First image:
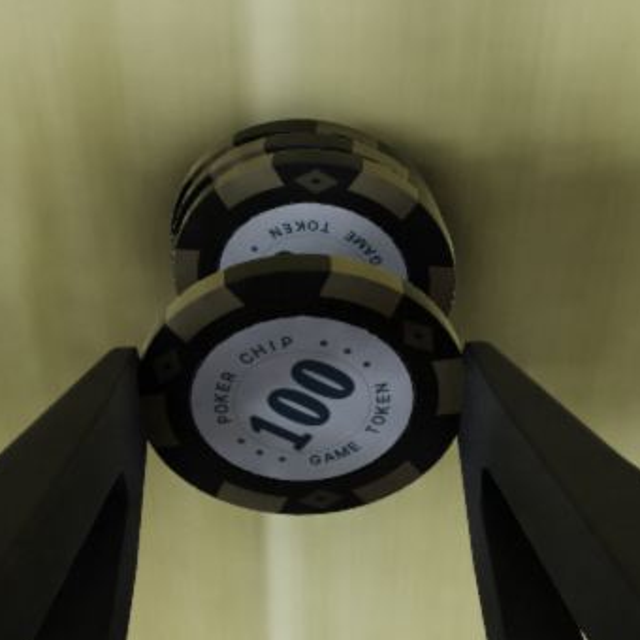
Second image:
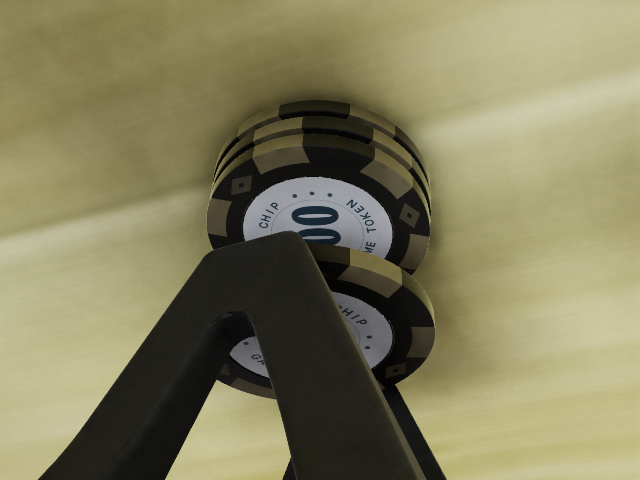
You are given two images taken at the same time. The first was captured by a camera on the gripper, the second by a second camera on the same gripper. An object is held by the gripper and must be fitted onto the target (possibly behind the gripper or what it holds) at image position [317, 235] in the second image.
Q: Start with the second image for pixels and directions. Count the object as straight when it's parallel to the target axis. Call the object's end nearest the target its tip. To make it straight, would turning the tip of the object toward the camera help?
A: No

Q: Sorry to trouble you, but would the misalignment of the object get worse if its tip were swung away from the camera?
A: No

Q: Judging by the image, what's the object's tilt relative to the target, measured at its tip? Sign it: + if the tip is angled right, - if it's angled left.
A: -3°
